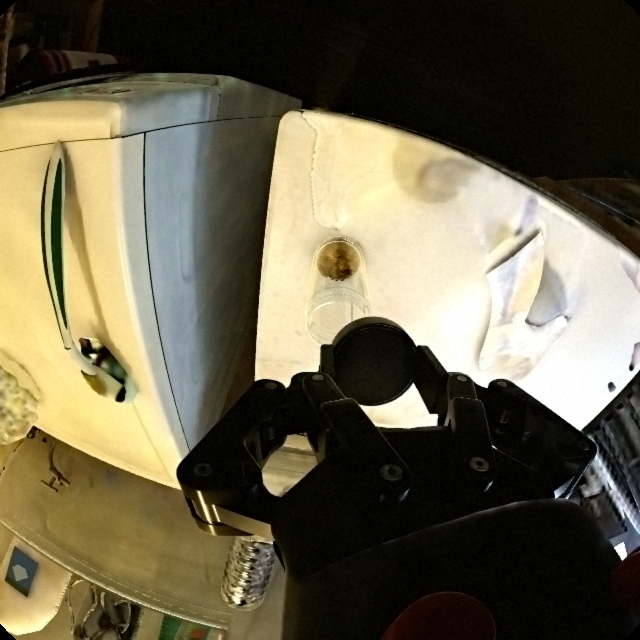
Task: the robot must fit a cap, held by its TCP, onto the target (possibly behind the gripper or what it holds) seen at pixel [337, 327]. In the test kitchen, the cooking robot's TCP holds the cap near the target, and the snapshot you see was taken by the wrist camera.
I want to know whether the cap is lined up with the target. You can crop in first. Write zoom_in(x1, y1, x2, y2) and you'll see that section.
zoom_in(300, 210, 500, 410)
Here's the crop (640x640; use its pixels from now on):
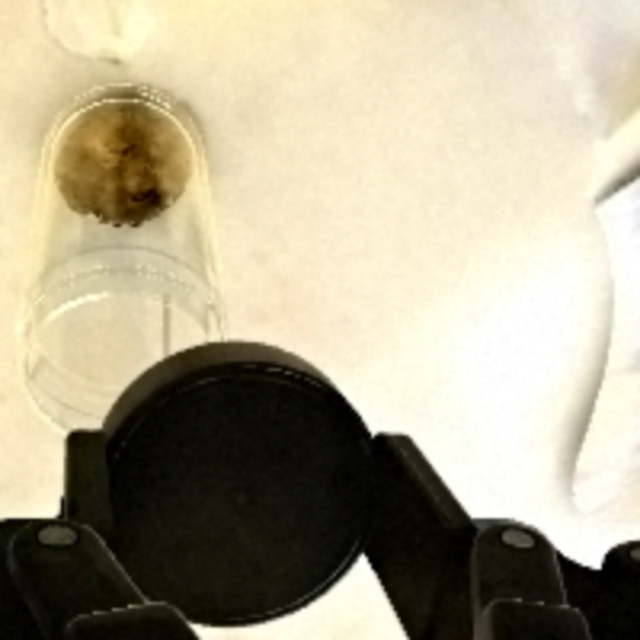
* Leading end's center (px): [228, 472]
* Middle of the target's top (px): [121, 376]
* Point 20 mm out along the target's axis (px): [118, 441]
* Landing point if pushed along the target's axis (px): [219, 361]
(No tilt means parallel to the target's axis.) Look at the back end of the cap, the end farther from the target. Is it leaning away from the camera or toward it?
Toward it
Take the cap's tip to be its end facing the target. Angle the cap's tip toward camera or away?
toward
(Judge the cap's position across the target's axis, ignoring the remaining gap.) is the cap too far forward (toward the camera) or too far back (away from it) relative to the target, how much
too far forward, 3 mm
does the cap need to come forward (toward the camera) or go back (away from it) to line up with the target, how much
back, 3 mm
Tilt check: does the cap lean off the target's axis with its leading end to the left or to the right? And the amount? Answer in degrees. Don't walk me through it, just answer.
Left, 5 deg
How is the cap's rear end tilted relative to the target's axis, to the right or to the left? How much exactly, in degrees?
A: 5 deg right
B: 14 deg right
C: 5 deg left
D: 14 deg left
A
